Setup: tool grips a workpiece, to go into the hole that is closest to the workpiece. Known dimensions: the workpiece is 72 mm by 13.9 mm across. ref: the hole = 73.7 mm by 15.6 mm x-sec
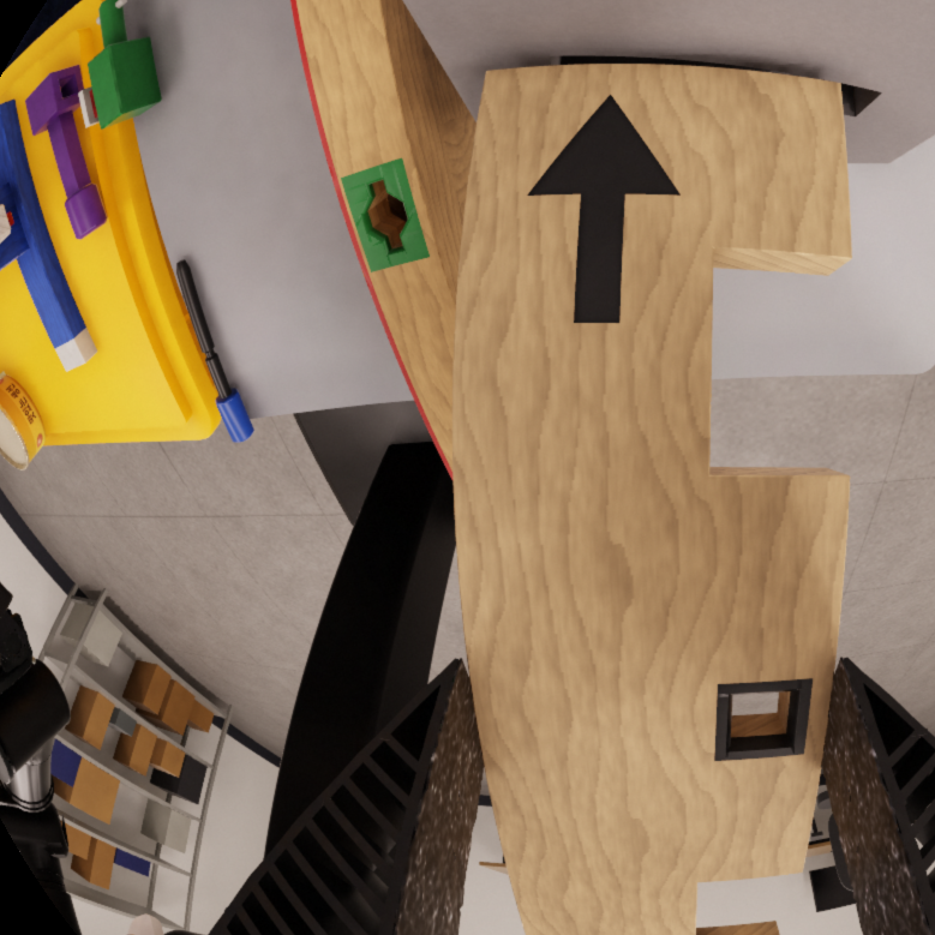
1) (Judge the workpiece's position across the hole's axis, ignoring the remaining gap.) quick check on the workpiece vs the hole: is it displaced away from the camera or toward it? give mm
toward the camera, 8.6 mm

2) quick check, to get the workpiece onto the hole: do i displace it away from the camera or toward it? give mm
away from the camera, 8.6 mm

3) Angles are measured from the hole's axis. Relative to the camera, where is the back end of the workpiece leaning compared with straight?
Toward the camera

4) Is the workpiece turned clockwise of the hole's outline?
No.

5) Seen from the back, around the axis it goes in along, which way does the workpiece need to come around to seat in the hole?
Clockwise

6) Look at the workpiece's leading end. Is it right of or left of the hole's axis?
Left

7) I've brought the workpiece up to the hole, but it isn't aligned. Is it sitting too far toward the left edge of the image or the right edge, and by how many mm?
The left edge, 11.7 mm
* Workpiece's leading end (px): (663, 82)
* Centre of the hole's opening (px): (717, 80)
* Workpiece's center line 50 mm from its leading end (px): (654, 308)
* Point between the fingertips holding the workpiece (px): (651, 667)
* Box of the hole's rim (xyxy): [549, 56, 882, 117]
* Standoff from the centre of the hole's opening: 5.7 mm
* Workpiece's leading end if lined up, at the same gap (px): (717, 101)
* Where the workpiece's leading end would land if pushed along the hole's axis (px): (664, 60)
